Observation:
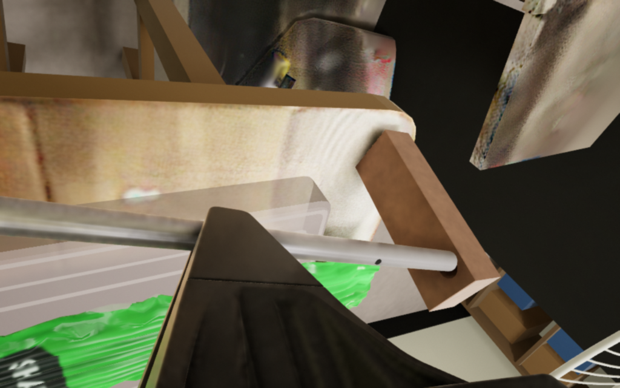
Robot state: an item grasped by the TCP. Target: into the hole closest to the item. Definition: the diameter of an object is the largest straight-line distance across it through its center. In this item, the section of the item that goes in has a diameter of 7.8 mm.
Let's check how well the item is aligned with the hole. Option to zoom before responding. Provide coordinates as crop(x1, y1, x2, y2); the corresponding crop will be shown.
crop(380, 210, 500, 330)
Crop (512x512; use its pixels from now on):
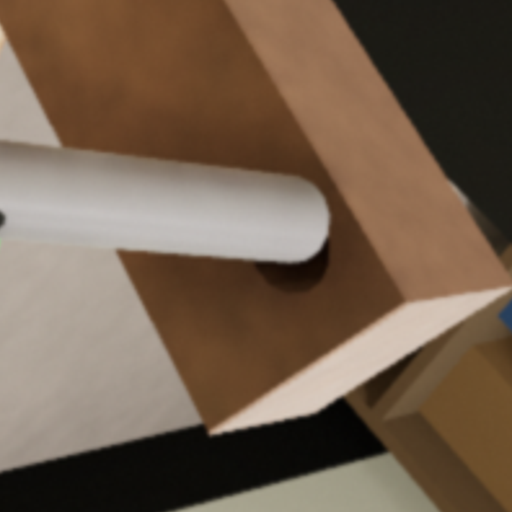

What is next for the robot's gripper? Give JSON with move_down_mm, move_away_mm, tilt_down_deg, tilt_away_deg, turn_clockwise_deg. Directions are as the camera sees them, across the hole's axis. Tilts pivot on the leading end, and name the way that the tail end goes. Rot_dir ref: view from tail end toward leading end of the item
{"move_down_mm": 2.2, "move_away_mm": 7.3, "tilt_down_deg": 7, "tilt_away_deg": 1, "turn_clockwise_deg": 0}
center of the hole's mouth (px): [288, 245]
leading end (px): [299, 219]
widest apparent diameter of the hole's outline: 98 px
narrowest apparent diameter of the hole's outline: 77 px
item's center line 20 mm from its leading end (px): [148, 204]
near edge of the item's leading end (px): [336, 215]
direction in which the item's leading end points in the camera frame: [0.83, 0.16, 0.54]
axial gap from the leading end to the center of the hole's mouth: 7.2 mm
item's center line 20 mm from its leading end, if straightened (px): [150, 235]
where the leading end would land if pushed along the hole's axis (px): [348, 214]
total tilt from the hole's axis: 7°
